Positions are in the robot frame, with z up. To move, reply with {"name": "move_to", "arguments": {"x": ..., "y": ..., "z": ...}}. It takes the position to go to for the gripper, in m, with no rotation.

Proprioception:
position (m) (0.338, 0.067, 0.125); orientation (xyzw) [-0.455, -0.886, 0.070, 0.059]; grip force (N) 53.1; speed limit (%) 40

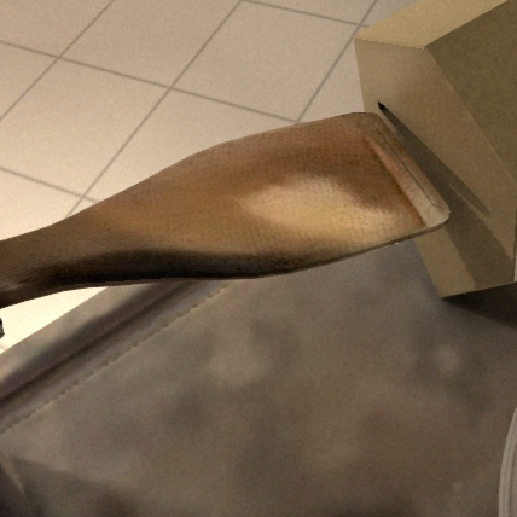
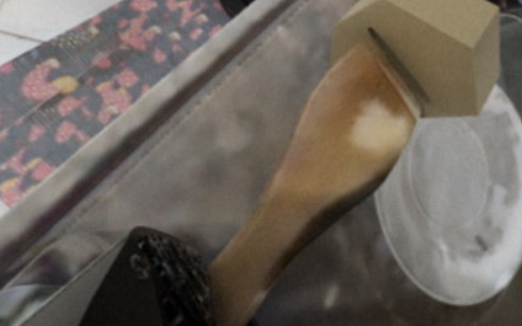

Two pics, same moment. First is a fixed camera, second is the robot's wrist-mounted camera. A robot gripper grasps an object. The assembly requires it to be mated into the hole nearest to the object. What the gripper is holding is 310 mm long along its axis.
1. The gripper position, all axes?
(0.338, 0.067, 0.125)
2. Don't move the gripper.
{"name": "move_to", "arguments": {"x": 0.338, "y": 0.067, "z": 0.125}}
